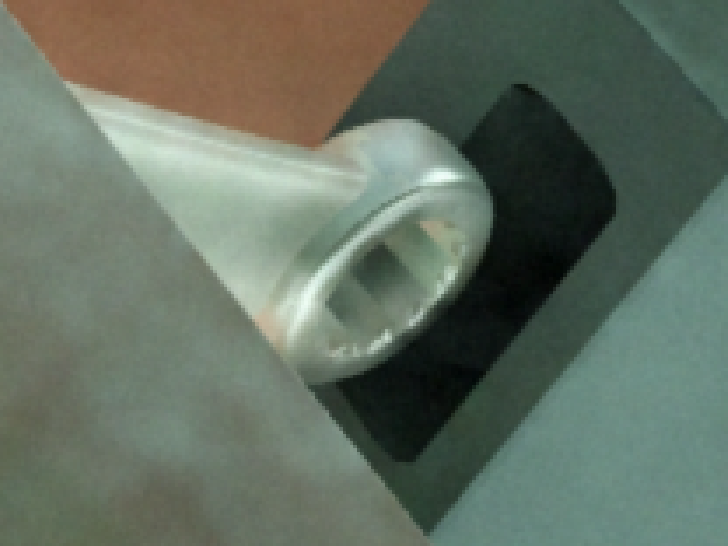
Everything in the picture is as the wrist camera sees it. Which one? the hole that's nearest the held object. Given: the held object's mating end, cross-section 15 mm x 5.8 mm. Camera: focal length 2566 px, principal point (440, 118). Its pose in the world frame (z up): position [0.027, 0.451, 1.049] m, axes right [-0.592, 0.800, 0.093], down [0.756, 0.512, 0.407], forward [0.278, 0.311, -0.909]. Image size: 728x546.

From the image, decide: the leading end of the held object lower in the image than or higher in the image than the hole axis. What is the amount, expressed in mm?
0 mm

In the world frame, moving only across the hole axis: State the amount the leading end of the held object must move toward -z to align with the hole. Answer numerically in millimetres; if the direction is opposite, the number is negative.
-1

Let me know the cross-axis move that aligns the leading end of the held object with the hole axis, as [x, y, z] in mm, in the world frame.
[-0.8, 0.3, 0.6]

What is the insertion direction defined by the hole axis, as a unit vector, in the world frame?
[0.00, 0.87, -0.49]

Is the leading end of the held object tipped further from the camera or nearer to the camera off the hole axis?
Further

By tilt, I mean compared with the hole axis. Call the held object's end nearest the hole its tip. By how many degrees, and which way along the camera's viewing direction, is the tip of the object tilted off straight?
13.4° away from the camera

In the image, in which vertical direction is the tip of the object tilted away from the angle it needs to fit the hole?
Up

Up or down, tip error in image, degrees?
Up 1.7°

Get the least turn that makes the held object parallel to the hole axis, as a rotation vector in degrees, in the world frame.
[13, 2, 4]

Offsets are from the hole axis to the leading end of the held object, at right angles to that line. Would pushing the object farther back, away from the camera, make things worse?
Yes

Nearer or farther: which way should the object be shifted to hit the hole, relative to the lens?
Nearer
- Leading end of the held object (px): (428, 269)
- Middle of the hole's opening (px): (461, 272)
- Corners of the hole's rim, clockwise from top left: (522, 67), (630, 197), (400, 479), (308, 340)
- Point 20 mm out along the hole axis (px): (202, 189)
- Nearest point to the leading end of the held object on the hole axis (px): (442, 266)
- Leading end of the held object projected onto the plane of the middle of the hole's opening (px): (447, 275)
